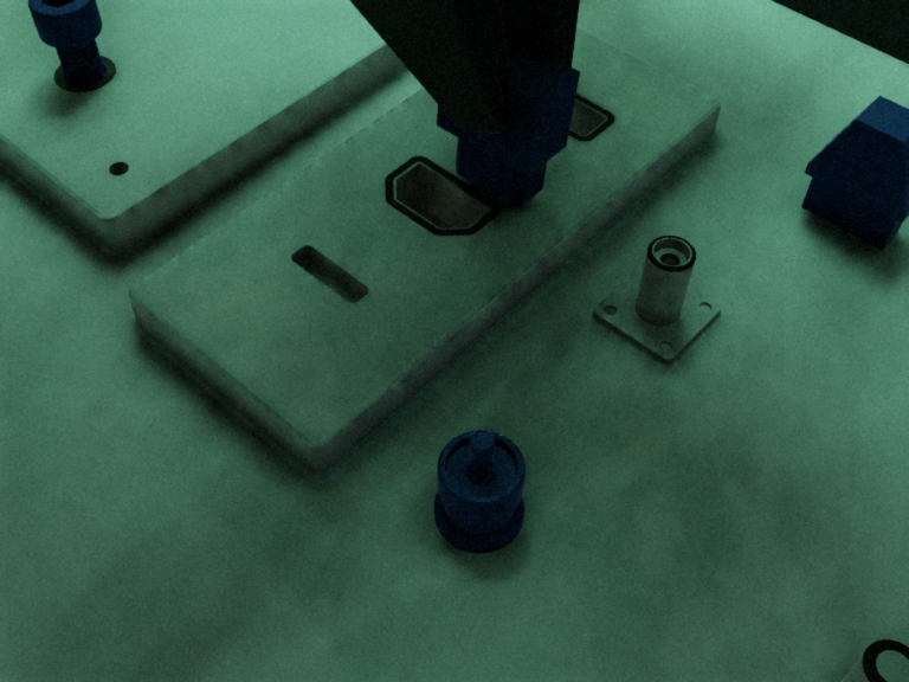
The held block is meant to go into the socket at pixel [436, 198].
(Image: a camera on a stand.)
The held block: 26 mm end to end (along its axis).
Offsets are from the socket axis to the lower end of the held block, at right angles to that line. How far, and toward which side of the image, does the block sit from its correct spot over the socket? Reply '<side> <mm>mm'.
right 11.2mm
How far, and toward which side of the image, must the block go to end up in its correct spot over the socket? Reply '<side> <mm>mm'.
left 11.2mm
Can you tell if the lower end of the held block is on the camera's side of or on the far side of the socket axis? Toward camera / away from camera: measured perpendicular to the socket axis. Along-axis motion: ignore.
Far side
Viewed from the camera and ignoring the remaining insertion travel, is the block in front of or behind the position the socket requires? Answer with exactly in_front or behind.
behind
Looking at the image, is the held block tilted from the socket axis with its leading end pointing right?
No
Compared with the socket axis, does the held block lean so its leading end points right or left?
Left
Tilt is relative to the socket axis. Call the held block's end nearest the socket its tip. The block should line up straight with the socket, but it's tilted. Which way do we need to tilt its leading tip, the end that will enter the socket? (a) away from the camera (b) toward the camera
a
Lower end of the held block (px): (495, 178)
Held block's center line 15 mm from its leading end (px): (503, 114)
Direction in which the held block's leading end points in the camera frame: [-0.07, 0.66, 0.75]
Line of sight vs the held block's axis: 51°
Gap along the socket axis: 2.6 mm
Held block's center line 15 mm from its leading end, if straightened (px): (498, 117)
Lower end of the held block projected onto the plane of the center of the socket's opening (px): (495, 188)
